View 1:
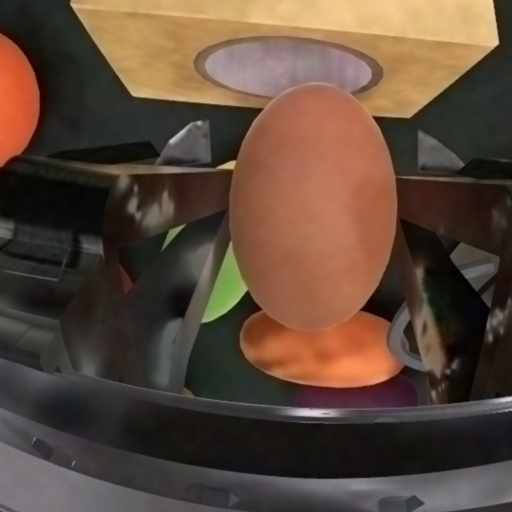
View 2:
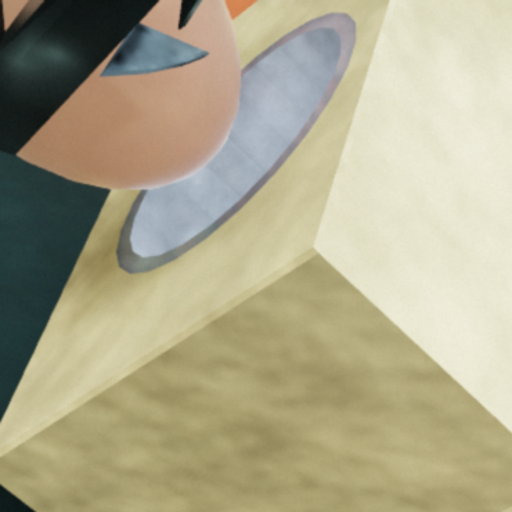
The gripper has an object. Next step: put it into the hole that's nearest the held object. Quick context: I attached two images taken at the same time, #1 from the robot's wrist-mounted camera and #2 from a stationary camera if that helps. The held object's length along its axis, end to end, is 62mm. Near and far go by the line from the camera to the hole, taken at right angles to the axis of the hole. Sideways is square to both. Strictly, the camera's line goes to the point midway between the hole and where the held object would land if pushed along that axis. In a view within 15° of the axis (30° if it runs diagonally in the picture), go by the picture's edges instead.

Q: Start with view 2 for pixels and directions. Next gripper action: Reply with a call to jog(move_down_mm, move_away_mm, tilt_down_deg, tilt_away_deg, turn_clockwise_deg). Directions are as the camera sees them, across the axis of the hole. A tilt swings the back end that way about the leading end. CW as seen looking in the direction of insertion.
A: jog(-4.3, 6.8, 3, 1, 0)
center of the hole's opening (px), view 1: (288, 74)
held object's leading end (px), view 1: (318, 86)
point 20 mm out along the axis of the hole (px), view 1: (284, 149)
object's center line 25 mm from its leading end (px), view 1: (314, 180)
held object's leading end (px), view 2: (208, 158)
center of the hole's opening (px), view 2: (233, 139)
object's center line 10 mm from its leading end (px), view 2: (158, 106)
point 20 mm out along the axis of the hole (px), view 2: (130, 42)
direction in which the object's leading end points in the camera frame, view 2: [0.63, 0.66, 0.40]
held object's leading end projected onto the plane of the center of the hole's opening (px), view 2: (222, 171)
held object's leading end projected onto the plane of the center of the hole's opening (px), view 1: (318, 76)

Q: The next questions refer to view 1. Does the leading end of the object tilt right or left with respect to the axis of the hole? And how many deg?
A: right, 1°
